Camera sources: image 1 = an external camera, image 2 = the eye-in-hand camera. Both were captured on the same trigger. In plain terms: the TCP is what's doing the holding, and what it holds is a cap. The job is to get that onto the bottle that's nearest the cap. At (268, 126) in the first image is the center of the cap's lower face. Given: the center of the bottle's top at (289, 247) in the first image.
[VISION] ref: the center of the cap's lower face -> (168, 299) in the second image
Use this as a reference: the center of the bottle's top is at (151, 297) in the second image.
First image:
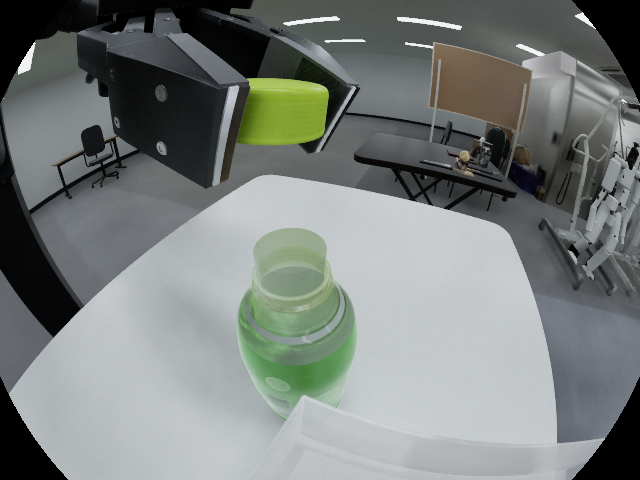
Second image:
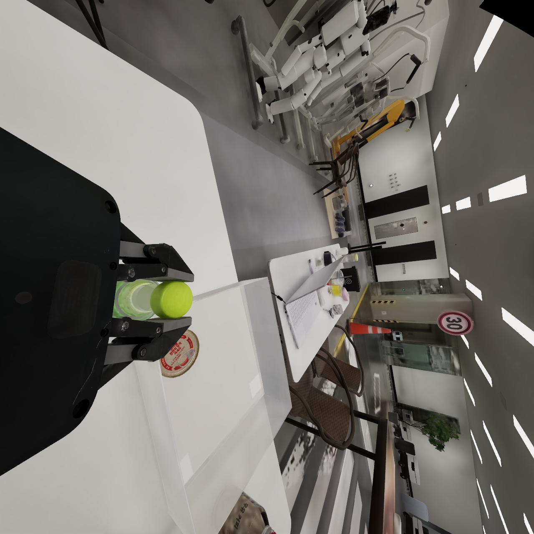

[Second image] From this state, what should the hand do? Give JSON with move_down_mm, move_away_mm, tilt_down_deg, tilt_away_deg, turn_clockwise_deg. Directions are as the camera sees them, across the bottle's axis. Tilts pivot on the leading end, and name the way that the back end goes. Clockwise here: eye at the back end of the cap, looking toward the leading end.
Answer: {"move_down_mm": -2.5, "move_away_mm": 3.3, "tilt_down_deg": -1, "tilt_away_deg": -9, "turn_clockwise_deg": 0}
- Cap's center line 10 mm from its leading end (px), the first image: (270, 90)
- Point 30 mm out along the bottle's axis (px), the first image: (285, 163)
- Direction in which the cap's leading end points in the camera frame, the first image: [-0.13, 0.73, 0.67]
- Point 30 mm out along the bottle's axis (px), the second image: (166, 296)
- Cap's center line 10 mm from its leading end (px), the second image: (176, 299)
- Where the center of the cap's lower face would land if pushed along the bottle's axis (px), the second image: (147, 300)
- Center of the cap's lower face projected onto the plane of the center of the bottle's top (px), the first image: (277, 247)

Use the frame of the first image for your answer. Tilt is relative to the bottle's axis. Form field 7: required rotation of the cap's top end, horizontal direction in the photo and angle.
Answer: Left, 5°
